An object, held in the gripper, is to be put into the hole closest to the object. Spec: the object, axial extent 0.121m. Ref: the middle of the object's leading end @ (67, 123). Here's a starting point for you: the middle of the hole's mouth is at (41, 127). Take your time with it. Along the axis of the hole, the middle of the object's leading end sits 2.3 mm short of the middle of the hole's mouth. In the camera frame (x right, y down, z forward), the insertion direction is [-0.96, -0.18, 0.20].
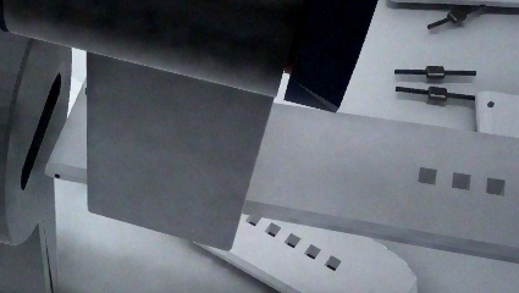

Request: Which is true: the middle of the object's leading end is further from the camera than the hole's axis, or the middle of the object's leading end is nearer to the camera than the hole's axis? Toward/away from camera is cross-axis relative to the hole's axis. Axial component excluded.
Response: Further
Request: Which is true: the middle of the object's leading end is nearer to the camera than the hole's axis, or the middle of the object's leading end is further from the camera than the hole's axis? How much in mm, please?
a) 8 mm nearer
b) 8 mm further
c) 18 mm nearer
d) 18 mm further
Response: b
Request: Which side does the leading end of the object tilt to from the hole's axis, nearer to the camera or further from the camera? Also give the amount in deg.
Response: Further, 7°
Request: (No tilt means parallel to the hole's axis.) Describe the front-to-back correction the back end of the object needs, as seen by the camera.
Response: Leaning away from the camera
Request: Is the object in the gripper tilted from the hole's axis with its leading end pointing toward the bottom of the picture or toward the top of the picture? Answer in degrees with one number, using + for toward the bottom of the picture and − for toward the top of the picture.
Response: 1
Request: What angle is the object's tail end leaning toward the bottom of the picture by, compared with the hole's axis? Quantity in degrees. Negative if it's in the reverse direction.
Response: -1
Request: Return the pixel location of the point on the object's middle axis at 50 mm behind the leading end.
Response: (389, 175)
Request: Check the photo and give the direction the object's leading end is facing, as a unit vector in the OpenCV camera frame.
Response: [-0.93, -0.17, 0.32]
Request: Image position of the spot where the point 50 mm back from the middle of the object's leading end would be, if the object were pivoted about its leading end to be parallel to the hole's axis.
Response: (385, 178)
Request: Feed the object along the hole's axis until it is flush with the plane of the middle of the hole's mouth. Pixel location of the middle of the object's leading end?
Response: (53, 120)
